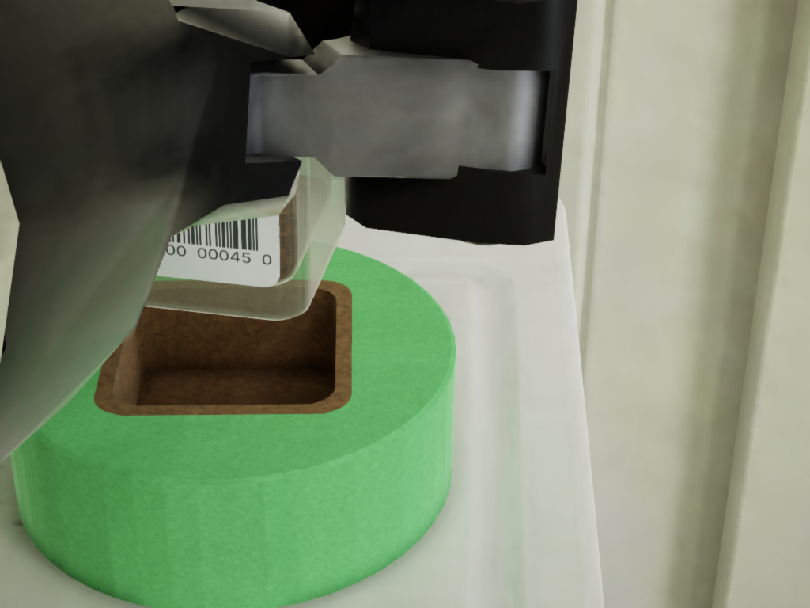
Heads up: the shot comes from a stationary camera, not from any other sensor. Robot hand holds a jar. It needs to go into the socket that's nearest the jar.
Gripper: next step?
Roll the jar 11° counterclockwise, as seen from its rear end. Then guide it straight in.

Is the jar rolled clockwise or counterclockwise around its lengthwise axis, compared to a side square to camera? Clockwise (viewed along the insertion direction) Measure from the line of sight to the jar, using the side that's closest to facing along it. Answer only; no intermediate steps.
Clockwise
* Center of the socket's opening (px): [229, 342]
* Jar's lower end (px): [223, 264]
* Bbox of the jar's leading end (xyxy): [86, 208, 347, 328]
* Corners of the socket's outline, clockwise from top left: [135, 288], [336, 287], [334, 403], [108, 405]
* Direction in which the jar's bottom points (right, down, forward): [-0.02, 0.87, 0.50]
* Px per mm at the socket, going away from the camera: 2.7
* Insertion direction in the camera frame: [-0.01, 0.85, 0.52]
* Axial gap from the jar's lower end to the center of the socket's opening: 18 mm
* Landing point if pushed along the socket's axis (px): [227, 342]
